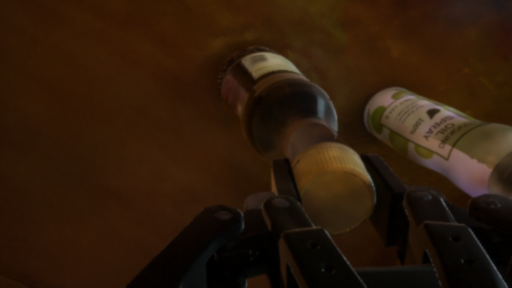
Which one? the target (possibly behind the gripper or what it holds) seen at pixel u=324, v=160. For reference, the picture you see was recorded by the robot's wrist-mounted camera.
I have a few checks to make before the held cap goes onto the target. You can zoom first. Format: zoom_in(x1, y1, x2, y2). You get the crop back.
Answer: zoom_in(220, 100, 380, 260)
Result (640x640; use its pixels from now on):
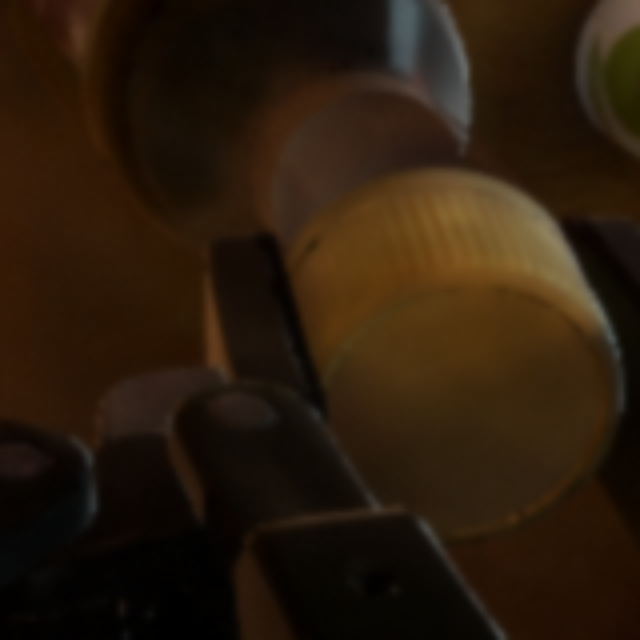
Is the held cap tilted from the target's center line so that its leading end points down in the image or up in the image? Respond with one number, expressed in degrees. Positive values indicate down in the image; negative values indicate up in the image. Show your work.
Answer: Leading end at (421, 310)
20 mm back along its center line: (460, 418)
If it were straight, that would be at (493, 394)
The difference has a component of 23.7 px down in the image
At about 9.54 px/mm, that's 23.7 / 9.54 = 2.5 mm
Its rear end leans asin(2.5 / 20) = 7° that way, so its leading end points up in the image
So: -7
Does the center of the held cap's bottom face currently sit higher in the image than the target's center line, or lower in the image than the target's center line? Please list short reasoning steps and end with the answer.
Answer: Leading end at (421, 310), target at (418, 240)
Gap along the axis ≈ 14.4 mm
Pushed straight on, it lands at (379, 260)
Its miss has a component of 17.9 px down in the image
Scale that way ≈ 8.12 px/mm
Offset = 17.9 / 8.12 = 2.2 mm
So: lower
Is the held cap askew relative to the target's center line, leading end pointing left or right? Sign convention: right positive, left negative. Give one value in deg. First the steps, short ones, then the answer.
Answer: Leading end at (421, 310)
20 mm back along its center line: (460, 418)
If it were straight, that would be at (493, 394)
The difference has a component of 30.2 px left
At about 10.07 px/mm, that's 30.2 / 10.07 = 3.0 mm
Its rear end leans asin(3.0 / 20) = 9° that way, so its leading end points right
So: 9
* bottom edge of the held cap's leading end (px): (409, 441)
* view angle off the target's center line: 29 degrees
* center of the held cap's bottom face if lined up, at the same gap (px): (463, 288)
